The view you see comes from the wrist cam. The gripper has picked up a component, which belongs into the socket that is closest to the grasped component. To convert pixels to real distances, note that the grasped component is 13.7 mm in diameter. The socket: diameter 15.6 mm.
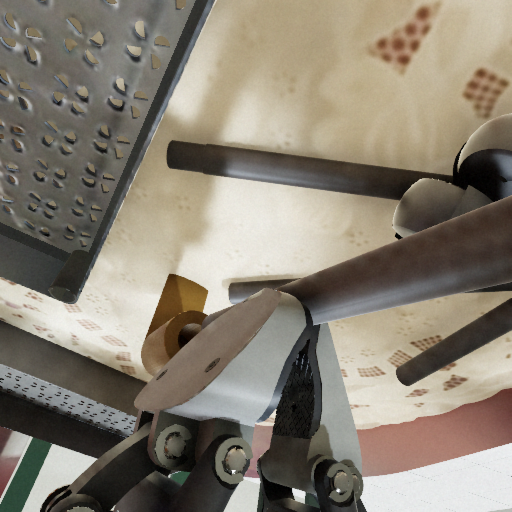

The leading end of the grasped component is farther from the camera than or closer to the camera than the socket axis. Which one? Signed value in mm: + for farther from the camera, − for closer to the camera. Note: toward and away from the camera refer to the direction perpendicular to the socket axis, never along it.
1.6
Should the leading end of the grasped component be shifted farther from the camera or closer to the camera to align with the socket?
Closer
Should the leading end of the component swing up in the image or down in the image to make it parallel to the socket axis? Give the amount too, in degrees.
4 deg down
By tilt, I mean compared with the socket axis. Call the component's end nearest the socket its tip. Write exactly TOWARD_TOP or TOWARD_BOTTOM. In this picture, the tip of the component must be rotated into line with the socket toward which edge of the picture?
TOWARD_BOTTOM
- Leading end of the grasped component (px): [216, 329]
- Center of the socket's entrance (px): [194, 339]
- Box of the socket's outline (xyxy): [177, 323, 209, 357]
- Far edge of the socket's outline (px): [208, 333]
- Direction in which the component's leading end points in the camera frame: [-0.47, 0.27, 0.84]
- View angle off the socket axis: 20 deg
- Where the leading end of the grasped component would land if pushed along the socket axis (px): [197, 338]
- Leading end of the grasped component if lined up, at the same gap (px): [212, 330]
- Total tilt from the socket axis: 4 deg
